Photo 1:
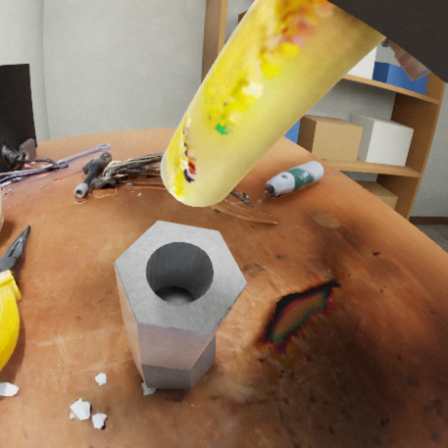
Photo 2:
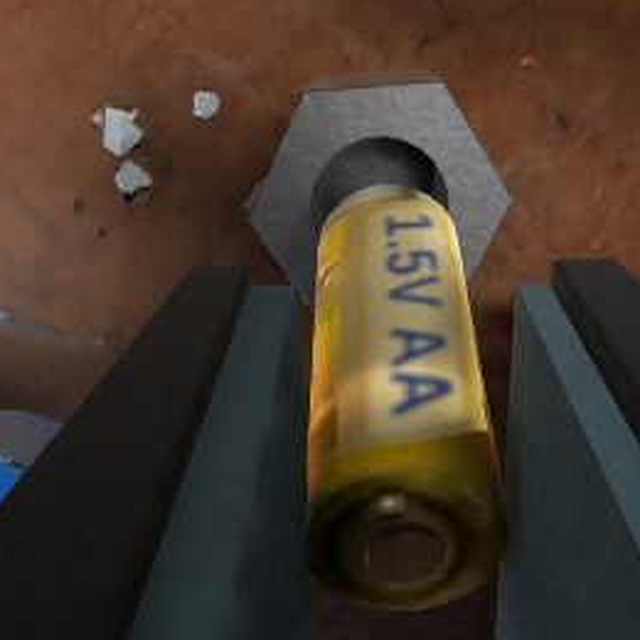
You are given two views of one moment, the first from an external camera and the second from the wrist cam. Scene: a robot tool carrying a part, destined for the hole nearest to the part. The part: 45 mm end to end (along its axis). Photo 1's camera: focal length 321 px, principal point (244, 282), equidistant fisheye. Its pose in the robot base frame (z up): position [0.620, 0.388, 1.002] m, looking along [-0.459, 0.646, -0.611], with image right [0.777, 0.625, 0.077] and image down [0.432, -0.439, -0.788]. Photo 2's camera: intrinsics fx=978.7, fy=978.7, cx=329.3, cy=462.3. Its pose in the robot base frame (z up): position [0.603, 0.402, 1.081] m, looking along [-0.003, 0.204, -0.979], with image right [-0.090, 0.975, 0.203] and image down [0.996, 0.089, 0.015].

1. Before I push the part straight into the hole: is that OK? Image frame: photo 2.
No. Swing the part's tail end 15.6° up in the image, pivoting on its leading end. Shift the part 2 mm down in the image. Then slide it straight in.
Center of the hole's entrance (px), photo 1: (181, 271)
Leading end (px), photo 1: (197, 175)
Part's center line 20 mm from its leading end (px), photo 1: (254, 98)
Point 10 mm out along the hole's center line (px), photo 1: (186, 251)
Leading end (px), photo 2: (387, 247)
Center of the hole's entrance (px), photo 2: (379, 209)
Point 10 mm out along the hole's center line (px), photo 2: (381, 222)
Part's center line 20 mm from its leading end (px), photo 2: (394, 353)
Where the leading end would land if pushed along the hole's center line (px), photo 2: (380, 196)
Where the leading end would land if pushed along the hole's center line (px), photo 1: (177, 267)
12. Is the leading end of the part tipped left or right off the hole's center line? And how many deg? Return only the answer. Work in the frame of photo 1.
13.6° left
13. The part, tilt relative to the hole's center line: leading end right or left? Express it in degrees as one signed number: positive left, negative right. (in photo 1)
13.6
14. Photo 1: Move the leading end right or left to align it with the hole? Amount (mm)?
1 mm right
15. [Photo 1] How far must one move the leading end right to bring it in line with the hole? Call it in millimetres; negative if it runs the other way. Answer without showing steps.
1
